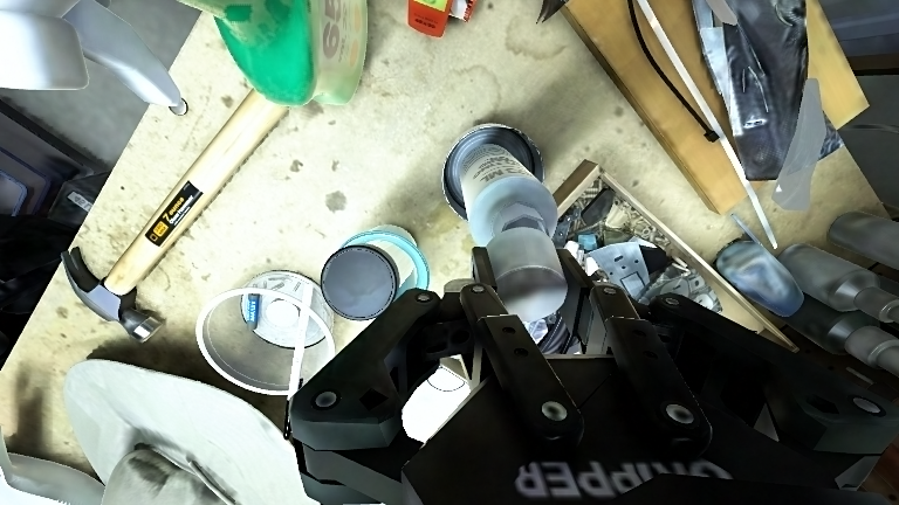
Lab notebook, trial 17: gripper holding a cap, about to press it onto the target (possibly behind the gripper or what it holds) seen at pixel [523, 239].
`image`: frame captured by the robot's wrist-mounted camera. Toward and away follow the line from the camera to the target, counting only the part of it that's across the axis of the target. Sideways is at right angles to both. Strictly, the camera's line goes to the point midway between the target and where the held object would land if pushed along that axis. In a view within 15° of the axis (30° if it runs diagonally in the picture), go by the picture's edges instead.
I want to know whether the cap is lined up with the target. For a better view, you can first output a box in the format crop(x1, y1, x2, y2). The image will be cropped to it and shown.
crop(450, 180, 600, 330)
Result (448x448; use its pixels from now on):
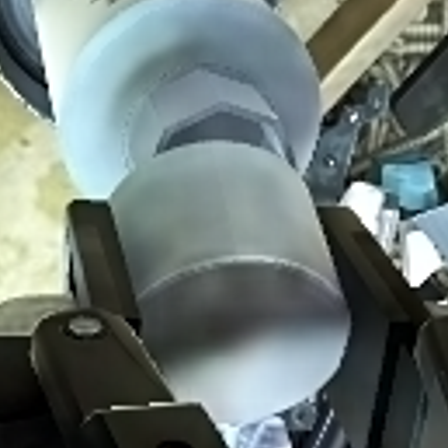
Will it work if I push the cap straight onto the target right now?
No. Tilt the cap's rear end 8° right and 14° closer to the camera, pivoting on its leading end. Shift the cap 6 mm right and 4 mm farther from the camera. Then push it straight on.
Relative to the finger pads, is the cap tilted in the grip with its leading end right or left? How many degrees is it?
0°
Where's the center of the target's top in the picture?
(220, 178)
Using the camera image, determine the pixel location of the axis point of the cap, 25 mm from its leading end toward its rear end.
(231, 346)
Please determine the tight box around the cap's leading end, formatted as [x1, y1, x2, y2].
[99, 139, 312, 302]
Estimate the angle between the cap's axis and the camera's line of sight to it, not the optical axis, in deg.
42°
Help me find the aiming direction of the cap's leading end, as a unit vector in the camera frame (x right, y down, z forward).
[0.00, -0.64, 0.77]
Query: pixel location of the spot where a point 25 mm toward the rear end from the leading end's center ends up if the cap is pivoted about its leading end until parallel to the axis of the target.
(239, 303)
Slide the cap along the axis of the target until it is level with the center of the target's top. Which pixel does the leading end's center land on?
(181, 174)
